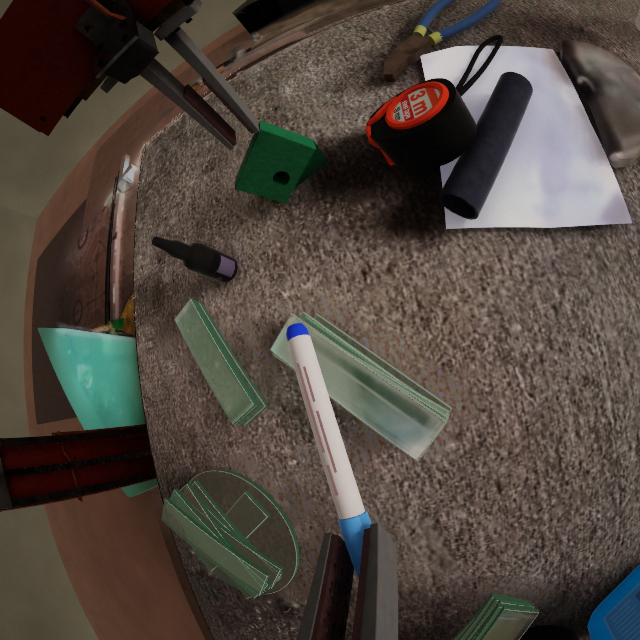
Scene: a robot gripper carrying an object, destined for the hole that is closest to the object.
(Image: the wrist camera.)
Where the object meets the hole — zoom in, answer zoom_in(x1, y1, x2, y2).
zoom_in(100, 90, 420, 410)
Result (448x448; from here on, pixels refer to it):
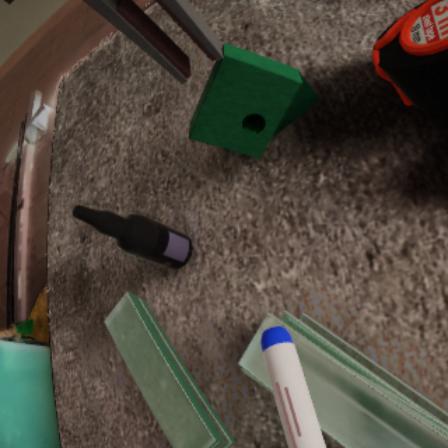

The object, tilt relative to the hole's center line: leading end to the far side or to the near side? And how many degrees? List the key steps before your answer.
If it were straight, the object would be seen about 56° from end-on
It's seen about 65° from end-on
Its tail end leans 65 - 56 = 9° to the far side, so its leading end points to the near side
So: 9 degrees to the near side

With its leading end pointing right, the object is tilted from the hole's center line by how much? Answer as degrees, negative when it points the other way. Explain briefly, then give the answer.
Leading end at (272, 328)
30 mm back along its center line: (295, 408)
If it were straight, that would be at (282, 406)
The difference has a component of 12.6 px right
At about 3.11 px/mm, that's 12.6 / 3.11 = 4.1 mm
Its tail end leans asin(4.1 / 30) = 8° that way, so its leading end points left
So: -8

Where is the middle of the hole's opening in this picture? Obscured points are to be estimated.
(253, 124)

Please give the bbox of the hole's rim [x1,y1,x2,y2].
[242, 113, 265, 133]

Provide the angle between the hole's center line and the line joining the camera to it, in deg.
30

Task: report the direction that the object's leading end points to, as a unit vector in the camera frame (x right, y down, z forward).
[-0.28, -0.86, 0.42]

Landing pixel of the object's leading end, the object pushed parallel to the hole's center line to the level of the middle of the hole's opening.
(248, 121)
